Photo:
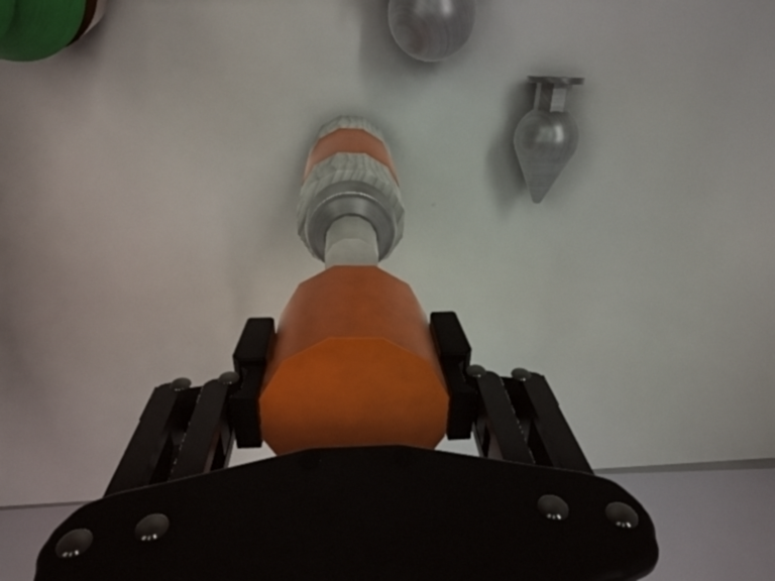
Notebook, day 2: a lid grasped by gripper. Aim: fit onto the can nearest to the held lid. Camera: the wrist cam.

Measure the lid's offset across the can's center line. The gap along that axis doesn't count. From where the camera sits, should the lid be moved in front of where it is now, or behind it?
in front
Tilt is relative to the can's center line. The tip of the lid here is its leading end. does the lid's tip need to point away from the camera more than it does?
no
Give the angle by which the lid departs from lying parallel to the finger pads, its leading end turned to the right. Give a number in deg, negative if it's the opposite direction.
0
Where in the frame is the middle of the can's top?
(351, 263)
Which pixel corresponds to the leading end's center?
(354, 331)
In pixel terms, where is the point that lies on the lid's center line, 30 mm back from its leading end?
(354, 392)
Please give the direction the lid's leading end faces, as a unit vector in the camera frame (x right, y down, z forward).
[-0.06, -0.42, 0.90]
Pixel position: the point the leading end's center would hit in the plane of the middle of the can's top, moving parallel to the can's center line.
(353, 280)
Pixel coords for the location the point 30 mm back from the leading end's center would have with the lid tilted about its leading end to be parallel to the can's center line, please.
(355, 401)
